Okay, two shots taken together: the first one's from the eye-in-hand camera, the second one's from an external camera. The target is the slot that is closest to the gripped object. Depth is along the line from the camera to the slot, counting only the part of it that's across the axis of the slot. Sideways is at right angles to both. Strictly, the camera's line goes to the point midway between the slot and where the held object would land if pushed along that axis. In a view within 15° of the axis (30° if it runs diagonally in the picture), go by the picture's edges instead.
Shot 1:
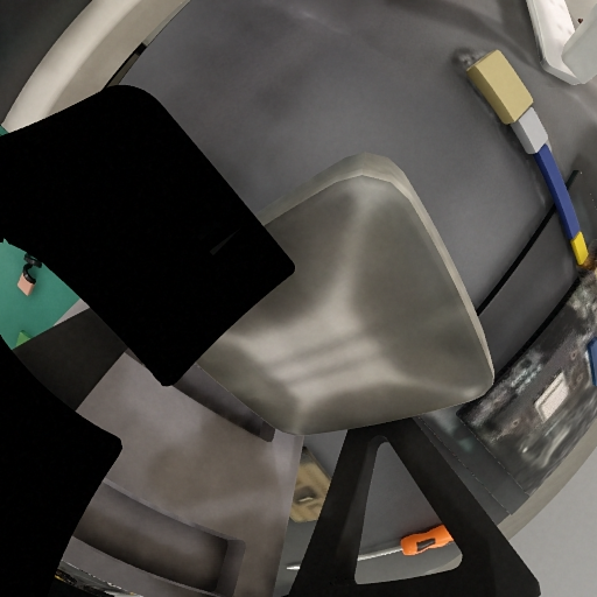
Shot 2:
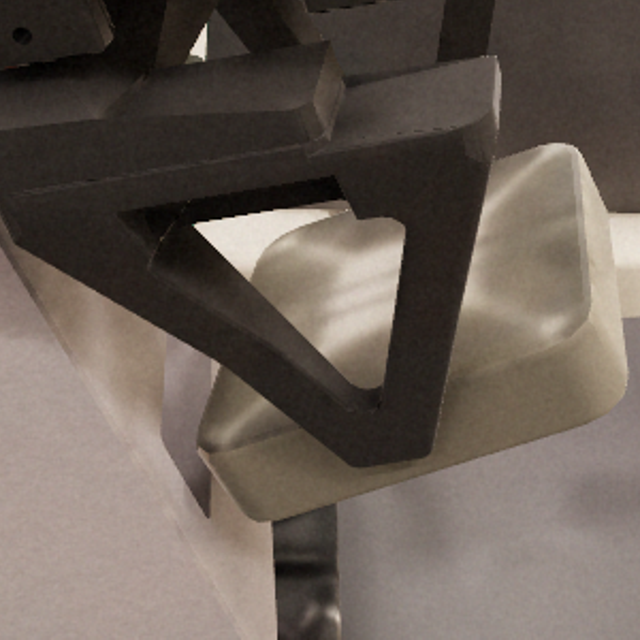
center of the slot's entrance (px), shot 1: x=198, y=373
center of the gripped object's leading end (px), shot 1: x=230, y=365
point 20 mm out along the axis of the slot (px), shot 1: x=224, y=347
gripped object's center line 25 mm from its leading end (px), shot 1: x=285, y=346
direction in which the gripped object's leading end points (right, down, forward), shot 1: [-0.78, 0.36, 0.52]
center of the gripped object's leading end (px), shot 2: x=249, y=371
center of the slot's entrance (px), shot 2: x=189, y=366
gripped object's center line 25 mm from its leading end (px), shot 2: x=363, y=334
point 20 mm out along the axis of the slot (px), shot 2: x=284, y=329
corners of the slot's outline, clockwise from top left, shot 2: x=173, y=239, x=212, y=311, x=210, y=524, x=160, y=439
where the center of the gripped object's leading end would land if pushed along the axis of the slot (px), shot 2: x=193, y=393
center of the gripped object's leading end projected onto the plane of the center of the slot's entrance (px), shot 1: x=215, y=378
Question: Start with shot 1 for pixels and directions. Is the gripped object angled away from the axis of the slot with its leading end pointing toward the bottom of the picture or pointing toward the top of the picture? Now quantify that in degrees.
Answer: 15° up
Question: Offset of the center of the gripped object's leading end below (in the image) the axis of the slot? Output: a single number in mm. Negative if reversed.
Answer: 5.7
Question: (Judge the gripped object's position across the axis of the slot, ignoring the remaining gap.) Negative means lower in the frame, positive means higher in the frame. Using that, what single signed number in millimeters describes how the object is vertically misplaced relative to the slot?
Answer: -5.7 mm
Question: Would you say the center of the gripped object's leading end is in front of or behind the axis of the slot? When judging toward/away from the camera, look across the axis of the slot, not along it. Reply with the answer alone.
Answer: behind
